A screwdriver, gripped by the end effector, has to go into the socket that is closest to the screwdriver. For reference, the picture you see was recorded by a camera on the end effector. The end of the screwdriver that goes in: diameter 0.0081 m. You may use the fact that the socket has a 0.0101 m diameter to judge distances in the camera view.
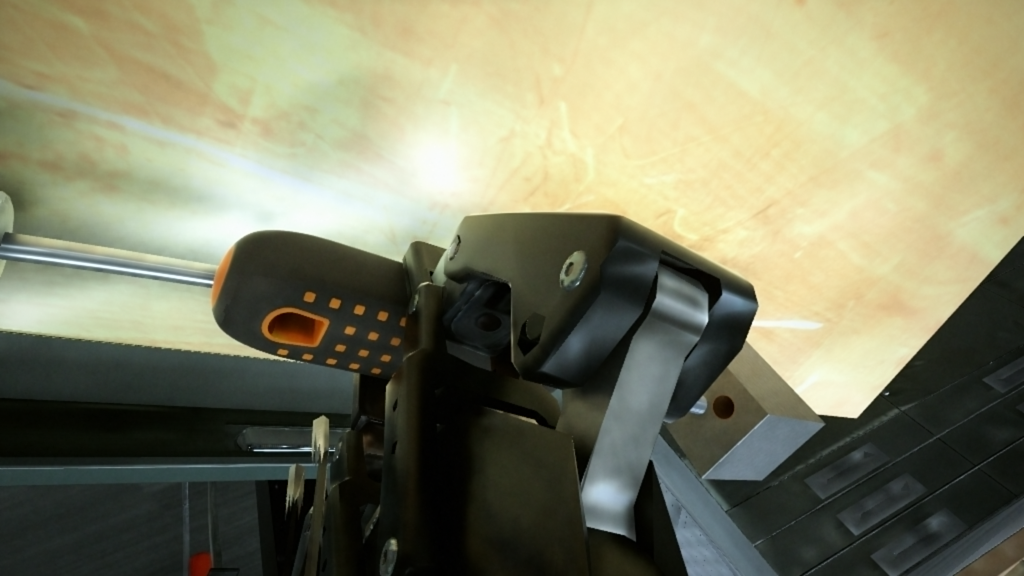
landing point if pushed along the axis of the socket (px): [727, 409]
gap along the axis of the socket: 20.7 mm
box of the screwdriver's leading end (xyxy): [692, 395, 708, 414]
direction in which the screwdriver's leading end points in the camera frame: [0.82, 0.28, 0.49]

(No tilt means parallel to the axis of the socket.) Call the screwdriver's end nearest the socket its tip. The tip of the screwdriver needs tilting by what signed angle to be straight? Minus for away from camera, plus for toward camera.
-6°

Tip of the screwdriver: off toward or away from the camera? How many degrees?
Toward, 6°

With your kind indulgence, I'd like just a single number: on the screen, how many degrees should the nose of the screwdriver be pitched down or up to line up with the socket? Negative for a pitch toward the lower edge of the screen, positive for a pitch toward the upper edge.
+4°

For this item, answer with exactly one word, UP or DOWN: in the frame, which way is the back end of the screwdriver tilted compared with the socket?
UP
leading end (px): [699, 404]
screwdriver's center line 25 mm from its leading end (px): [657, 393]
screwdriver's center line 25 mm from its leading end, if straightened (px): [662, 398]
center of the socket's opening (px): [723, 407]

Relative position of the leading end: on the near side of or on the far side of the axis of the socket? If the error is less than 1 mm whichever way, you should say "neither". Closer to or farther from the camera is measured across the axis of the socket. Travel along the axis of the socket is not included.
near side

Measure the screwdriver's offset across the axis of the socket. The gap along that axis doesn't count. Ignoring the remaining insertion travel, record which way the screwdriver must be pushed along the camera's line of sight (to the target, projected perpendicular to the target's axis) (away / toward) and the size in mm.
Away, 2.0 mm
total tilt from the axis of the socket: 7°
